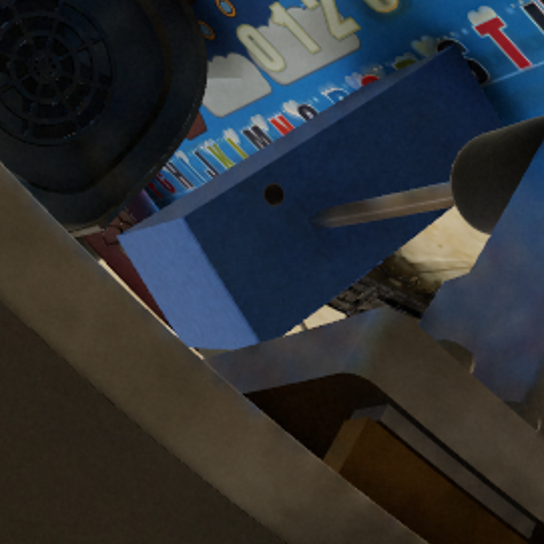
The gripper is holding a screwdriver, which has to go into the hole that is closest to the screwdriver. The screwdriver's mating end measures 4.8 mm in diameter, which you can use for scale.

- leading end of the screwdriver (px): (310, 220)
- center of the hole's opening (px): (274, 194)
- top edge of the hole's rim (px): (271, 184)
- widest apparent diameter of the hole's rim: 22 px
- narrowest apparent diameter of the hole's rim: 19 px
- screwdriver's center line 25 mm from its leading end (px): (359, 212)
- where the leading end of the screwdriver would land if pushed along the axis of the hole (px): (281, 227)
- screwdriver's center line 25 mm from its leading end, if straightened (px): (363, 208)

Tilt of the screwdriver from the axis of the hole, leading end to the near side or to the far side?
far side

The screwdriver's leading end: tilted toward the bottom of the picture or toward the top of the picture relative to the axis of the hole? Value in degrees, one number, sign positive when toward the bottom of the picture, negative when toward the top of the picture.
-1
